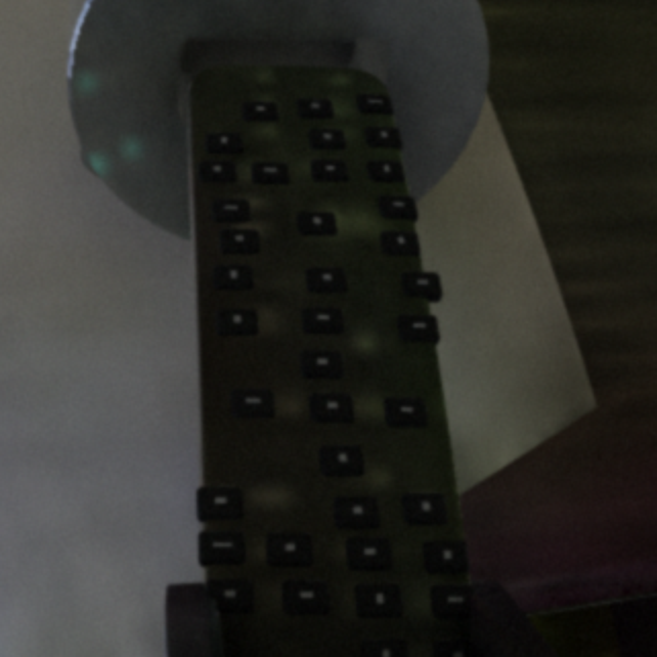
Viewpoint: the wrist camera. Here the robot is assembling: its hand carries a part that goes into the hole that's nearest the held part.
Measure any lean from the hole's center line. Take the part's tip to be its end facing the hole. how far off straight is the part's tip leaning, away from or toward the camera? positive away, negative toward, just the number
-14°
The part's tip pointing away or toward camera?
toward
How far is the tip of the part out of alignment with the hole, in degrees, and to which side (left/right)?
8 degrees, right
